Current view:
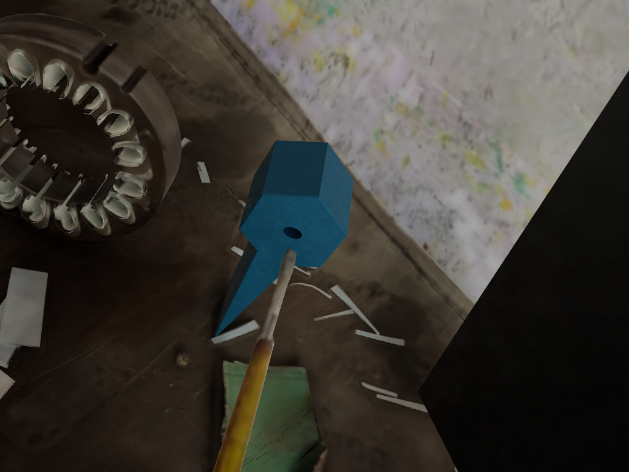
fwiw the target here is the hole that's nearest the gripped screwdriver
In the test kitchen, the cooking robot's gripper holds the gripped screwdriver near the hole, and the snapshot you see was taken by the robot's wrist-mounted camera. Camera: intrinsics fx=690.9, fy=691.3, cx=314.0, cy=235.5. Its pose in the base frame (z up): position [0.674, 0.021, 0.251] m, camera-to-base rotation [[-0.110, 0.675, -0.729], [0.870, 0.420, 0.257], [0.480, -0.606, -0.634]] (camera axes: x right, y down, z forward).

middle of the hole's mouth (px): (292, 232)
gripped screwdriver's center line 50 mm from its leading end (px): (264, 343)
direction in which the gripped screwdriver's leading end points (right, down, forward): [0.14, -0.55, 0.82]
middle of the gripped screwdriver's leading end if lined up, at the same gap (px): (287, 258)
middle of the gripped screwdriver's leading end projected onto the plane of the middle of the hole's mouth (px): (296, 224)

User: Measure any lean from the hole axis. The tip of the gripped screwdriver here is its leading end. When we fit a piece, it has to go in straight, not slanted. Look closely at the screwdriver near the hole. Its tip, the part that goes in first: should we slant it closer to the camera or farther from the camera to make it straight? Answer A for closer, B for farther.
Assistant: A

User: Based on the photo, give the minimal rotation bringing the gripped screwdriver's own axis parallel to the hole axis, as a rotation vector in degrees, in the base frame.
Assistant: [0, 7, 6]

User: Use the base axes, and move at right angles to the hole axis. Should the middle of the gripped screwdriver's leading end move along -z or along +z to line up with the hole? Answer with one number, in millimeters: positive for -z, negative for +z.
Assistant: 4.7

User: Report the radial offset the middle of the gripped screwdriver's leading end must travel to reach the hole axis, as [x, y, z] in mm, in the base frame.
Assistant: [0.0, 0.5, -4.7]

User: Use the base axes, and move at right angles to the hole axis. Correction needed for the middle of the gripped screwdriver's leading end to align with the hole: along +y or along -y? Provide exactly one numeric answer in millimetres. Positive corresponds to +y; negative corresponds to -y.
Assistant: 0.5

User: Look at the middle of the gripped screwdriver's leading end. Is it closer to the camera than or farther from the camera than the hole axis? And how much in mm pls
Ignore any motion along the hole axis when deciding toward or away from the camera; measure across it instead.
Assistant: closer, 4.6 mm

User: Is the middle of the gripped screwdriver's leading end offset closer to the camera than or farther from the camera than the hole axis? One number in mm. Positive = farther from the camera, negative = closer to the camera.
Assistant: -4.6
